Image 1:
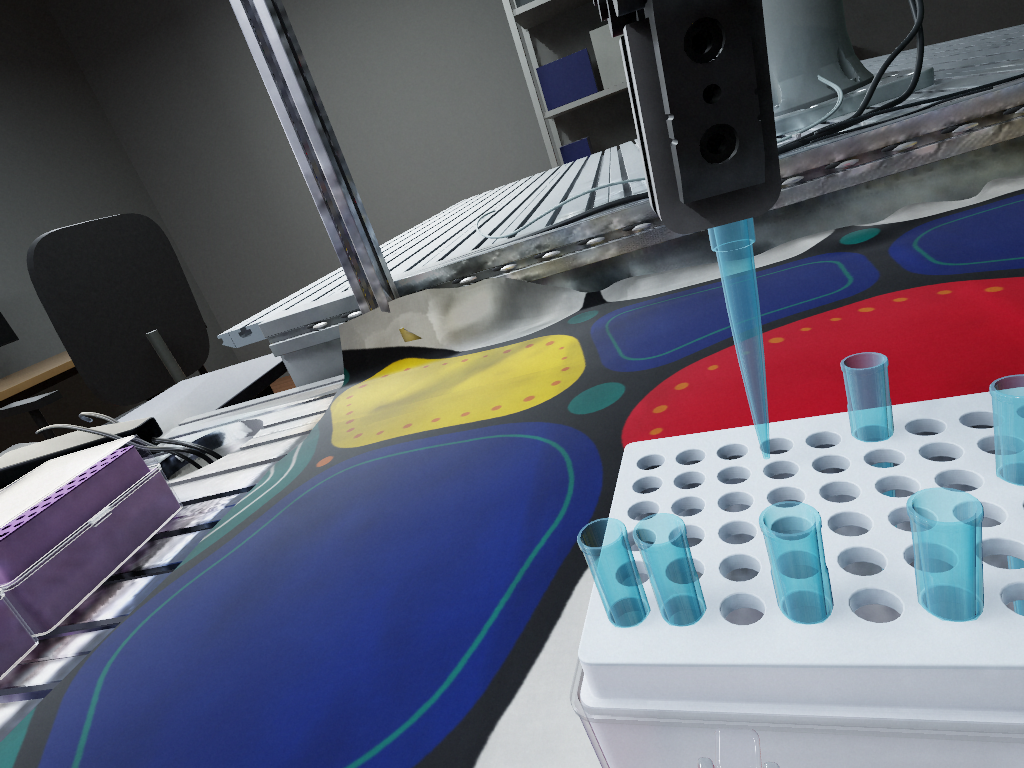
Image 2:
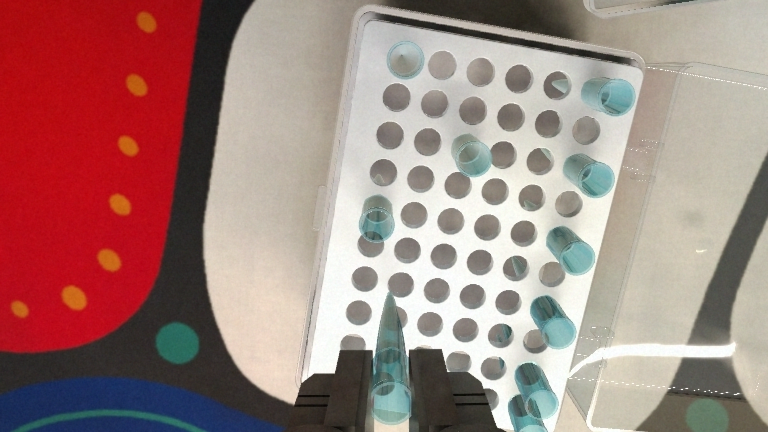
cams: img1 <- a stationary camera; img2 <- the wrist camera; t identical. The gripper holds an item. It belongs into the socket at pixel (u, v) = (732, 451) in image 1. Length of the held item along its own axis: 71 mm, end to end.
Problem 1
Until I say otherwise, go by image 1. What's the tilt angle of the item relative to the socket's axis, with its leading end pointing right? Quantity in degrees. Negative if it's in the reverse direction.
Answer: -2
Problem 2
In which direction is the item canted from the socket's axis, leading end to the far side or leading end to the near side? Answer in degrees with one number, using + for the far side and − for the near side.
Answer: -1
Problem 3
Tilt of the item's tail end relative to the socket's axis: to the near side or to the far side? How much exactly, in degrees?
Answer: Far side, 1°
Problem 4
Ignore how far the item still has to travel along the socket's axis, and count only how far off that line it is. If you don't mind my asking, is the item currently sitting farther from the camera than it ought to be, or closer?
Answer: closer
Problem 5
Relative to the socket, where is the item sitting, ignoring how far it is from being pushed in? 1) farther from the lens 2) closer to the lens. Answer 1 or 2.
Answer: 2
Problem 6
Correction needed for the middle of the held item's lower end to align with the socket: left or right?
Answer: Left
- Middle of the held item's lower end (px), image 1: (766, 457)
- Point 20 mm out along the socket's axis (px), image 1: (716, 382)
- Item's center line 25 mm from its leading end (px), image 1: (752, 363)
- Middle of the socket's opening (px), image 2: (358, 312)
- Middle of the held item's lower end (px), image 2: (390, 293)
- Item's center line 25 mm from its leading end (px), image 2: (390, 323)
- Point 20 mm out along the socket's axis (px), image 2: (356, 340)
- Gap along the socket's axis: 1.8 mm
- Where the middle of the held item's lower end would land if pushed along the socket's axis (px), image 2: (389, 291)
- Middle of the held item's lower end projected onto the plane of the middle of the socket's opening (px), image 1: (768, 464)
